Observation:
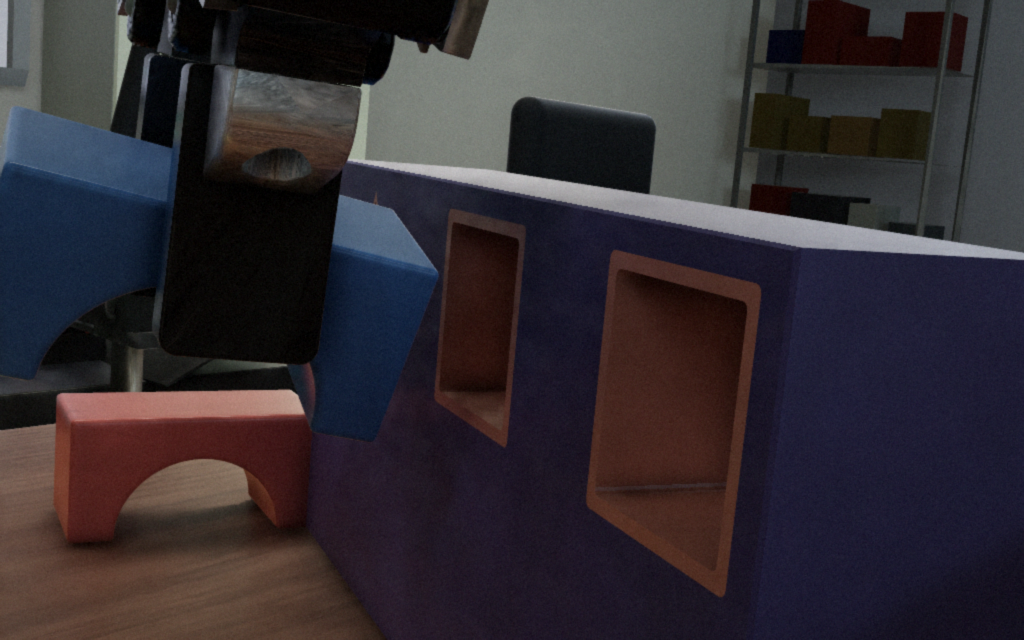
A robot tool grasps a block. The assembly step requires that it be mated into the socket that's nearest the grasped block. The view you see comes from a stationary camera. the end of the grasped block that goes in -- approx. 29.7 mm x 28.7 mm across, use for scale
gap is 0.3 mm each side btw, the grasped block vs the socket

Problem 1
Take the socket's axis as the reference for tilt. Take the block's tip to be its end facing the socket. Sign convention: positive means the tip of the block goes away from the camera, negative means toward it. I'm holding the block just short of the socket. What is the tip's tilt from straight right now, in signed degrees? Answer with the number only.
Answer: 3
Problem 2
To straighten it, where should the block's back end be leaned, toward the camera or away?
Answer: It should be leaned away from the camera.
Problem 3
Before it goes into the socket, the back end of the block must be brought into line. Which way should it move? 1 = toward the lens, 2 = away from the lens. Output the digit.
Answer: 2
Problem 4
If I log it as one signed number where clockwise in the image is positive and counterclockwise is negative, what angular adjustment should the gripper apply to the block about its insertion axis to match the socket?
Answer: -15°
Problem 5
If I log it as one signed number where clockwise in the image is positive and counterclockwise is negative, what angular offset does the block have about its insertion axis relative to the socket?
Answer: 15°
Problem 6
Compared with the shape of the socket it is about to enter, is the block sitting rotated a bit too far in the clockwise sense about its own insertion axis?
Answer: Yes
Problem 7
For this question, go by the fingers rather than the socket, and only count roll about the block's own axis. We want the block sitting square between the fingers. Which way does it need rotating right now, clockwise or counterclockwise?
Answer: It needs rotating counterclockwise, by 12°.
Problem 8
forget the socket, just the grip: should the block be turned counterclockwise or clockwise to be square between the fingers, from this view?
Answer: counterclockwise
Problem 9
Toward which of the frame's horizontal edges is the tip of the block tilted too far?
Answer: Toward the bottom edge
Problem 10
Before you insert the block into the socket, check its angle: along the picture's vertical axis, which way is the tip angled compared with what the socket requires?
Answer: Down
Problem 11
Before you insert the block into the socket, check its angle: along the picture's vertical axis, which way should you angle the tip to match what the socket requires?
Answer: Up
